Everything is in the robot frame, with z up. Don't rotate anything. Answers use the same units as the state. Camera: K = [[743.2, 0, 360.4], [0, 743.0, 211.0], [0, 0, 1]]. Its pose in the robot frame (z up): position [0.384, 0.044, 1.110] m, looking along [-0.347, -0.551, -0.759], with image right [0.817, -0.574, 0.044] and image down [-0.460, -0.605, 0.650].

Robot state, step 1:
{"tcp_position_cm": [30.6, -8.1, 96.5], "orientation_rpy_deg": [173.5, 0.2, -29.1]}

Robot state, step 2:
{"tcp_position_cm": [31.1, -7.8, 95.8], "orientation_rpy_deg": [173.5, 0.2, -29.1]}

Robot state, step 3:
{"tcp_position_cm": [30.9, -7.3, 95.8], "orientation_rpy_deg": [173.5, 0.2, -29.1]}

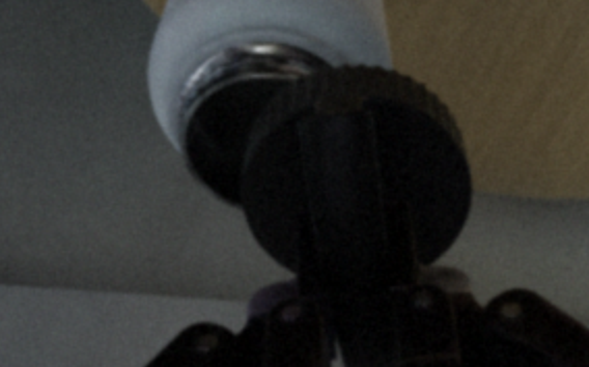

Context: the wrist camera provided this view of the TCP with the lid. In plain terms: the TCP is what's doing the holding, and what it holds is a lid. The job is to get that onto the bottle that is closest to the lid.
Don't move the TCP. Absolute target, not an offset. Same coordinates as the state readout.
[30.9, -7.3, 95.8]
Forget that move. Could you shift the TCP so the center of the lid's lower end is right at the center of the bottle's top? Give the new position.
[28.3, -6.0, 94.3]
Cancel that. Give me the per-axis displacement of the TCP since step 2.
[-0.2, 0.5, 0.0]
